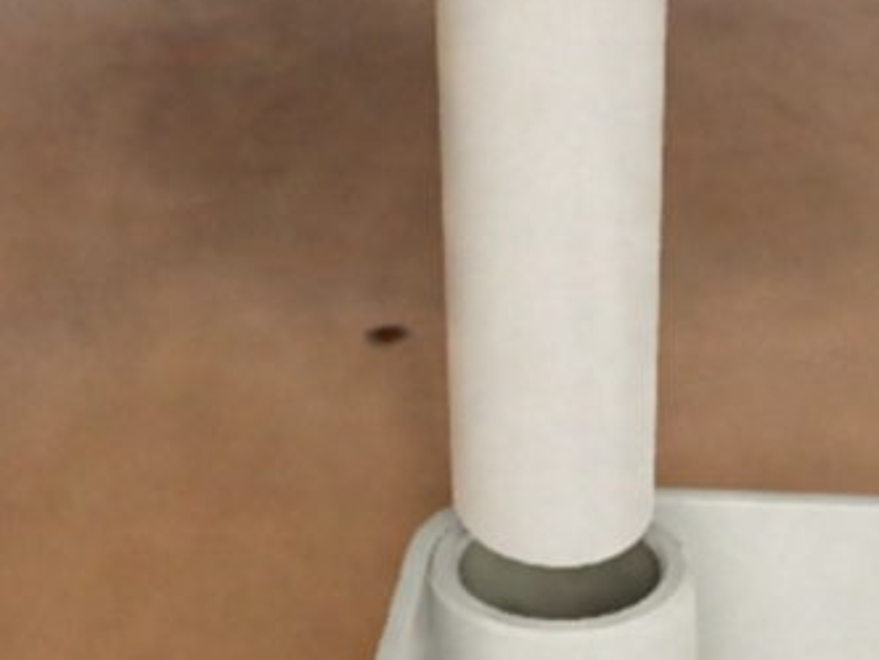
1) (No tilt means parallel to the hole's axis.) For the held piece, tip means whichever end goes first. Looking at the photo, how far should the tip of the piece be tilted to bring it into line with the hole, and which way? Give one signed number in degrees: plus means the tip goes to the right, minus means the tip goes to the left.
2.9°
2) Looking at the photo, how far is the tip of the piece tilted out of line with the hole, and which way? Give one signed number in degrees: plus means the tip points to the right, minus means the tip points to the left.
-2.9°
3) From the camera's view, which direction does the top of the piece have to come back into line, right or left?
Left
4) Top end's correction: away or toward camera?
away
